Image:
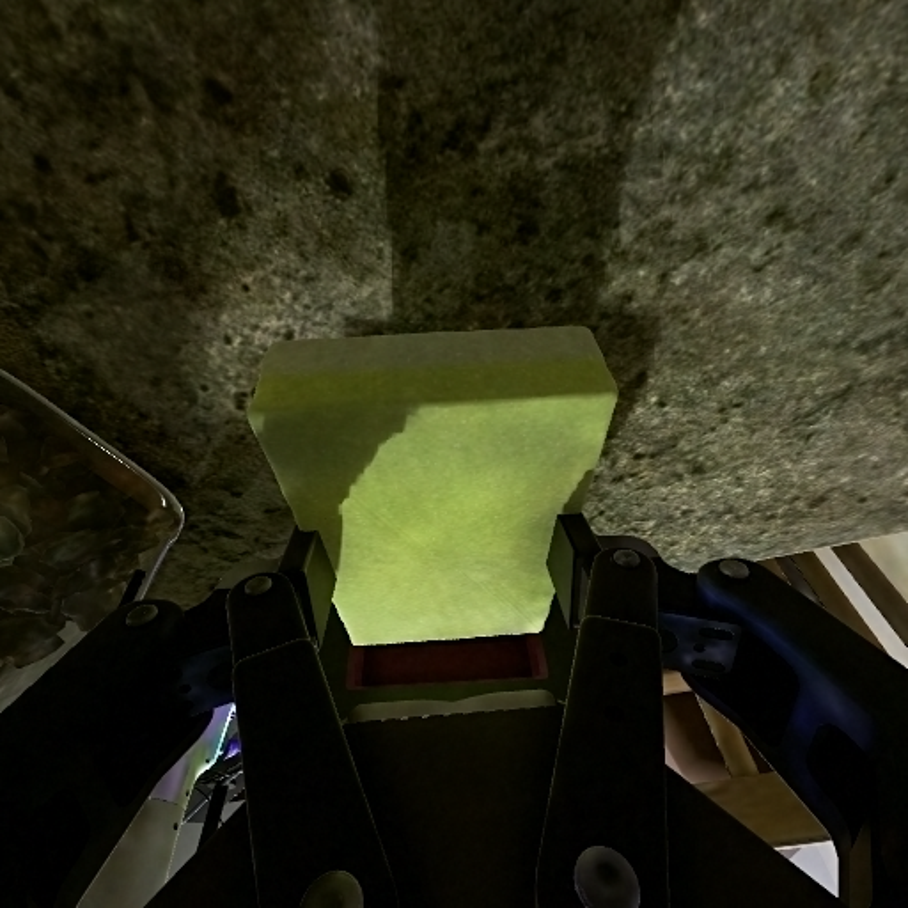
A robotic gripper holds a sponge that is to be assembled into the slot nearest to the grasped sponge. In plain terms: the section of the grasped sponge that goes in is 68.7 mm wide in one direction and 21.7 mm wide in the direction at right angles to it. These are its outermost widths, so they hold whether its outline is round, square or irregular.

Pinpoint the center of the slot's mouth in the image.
[446, 651]
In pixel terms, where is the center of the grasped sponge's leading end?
[446, 612]
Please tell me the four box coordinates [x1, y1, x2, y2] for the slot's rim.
[353, 619, 541, 687]
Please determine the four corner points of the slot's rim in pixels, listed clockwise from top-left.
[359, 628], [530, 619], [541, 676], [353, 687]
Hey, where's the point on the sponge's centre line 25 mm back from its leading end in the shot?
[445, 581]
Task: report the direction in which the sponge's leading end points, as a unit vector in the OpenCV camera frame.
[0.01, 0.66, 0.75]
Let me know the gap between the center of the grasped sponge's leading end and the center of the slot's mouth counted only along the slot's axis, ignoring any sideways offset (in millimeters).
22.2
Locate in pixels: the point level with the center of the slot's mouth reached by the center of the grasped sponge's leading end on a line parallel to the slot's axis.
[447, 642]
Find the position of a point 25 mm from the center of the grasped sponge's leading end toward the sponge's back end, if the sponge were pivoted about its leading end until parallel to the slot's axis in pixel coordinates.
[445, 571]
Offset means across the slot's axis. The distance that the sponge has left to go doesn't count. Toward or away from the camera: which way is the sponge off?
Away from the camera
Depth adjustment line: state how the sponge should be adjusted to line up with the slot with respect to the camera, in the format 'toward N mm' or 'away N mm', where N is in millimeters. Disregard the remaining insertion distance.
toward 3.7 mm
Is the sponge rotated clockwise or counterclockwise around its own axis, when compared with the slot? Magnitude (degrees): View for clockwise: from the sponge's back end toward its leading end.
1° counterclockwise
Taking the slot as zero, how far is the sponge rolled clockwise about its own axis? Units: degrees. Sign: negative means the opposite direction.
-1
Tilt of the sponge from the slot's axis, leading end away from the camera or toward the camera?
away
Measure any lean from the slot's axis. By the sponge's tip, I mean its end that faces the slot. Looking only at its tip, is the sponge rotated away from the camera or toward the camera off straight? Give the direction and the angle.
Away from the camera, 8°
